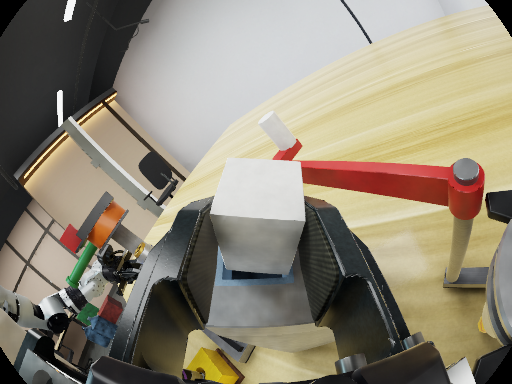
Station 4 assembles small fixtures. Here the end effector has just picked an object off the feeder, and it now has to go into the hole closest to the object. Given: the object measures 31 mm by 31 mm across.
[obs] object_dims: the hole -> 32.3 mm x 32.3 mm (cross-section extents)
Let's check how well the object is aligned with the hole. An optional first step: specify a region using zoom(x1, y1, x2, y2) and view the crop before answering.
zoom(200, 150, 350, 300)
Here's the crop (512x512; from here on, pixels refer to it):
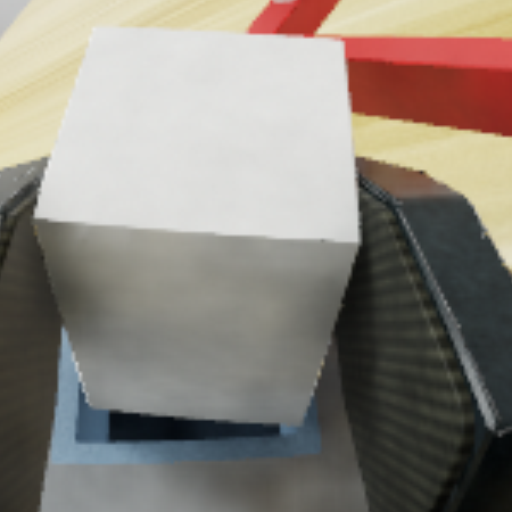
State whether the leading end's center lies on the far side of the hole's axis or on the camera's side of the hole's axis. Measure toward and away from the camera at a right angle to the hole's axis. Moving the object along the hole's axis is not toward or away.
Far side
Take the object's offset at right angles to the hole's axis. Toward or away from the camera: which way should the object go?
Toward the camera
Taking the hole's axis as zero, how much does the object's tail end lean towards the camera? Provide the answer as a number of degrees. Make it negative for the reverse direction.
2
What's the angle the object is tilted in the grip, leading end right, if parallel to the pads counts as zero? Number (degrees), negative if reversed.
0
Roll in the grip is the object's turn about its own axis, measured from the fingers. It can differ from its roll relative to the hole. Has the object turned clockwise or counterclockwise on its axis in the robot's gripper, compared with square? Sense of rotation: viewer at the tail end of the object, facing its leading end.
Clockwise
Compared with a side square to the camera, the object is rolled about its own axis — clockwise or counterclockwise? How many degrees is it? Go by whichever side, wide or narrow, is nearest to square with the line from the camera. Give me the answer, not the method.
Clockwise, 4°
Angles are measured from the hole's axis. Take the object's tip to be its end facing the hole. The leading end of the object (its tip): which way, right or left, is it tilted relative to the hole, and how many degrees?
Left, 3°
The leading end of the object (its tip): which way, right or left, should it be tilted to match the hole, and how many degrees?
Right, 3°
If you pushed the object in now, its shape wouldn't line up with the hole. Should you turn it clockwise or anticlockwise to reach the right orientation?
Turn it anticlockwise.
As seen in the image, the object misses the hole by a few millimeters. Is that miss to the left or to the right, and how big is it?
To the right, 4 mm
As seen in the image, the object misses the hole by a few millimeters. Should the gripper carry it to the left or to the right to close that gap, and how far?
To the left, 4 mm
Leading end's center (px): (204, 328)
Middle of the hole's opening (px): (183, 346)
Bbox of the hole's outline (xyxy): [74, 259, 296, 442]
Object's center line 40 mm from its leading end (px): (207, 149)
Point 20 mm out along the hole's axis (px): (172, 272)
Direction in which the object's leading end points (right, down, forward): [0.01, 0.70, 0.71]
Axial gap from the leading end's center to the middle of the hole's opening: 2 mm
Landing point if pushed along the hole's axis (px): (205, 336)
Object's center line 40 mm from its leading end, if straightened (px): (187, 140)
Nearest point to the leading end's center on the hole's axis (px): (181, 338)
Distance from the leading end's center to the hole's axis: 4 mm
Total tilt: 4°
